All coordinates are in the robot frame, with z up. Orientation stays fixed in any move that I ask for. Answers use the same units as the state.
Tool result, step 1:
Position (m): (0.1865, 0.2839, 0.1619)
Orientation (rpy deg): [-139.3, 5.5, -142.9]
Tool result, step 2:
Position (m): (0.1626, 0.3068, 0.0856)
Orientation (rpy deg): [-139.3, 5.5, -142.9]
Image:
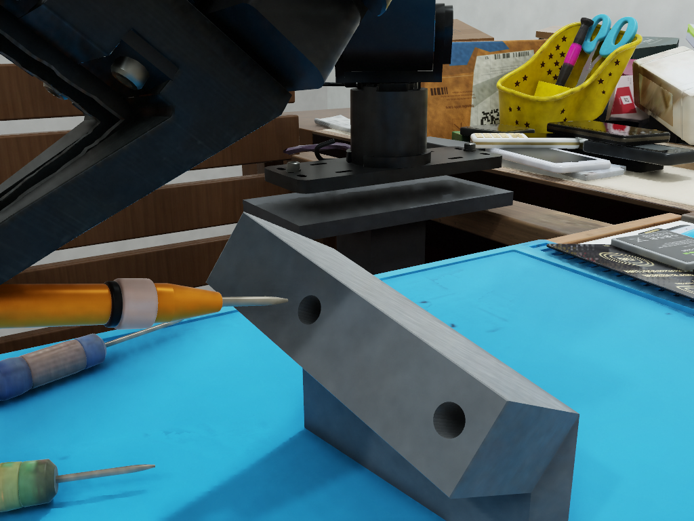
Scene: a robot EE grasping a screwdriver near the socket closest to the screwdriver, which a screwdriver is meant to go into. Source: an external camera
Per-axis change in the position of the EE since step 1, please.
(-0.0239, 0.0229, -0.0763)
